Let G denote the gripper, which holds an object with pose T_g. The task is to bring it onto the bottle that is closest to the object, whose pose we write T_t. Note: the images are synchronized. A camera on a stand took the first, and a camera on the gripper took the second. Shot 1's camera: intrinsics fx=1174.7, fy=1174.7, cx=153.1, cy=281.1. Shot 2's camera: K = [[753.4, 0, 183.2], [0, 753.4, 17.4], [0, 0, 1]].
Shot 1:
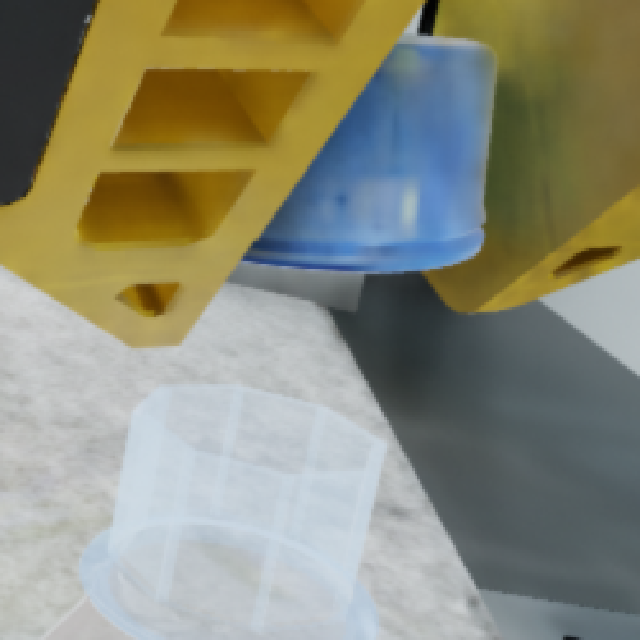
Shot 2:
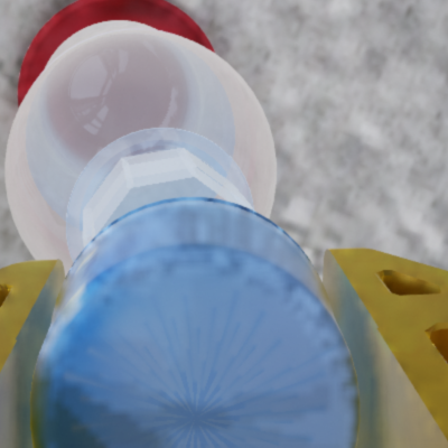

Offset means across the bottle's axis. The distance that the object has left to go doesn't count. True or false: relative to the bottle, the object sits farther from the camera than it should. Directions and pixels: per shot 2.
True
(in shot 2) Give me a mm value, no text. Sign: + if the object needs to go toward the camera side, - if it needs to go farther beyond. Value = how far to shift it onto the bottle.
1.7
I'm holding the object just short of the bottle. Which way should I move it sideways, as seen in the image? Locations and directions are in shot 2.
Right.
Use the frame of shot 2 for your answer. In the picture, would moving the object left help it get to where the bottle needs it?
No
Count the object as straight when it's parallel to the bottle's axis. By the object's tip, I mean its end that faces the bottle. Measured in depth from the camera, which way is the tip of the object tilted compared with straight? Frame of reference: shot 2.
Away from the camera
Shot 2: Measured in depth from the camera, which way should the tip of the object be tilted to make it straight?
Toward the camera
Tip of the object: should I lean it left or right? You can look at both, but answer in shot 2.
Left.
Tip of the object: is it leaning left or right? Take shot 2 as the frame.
Right.
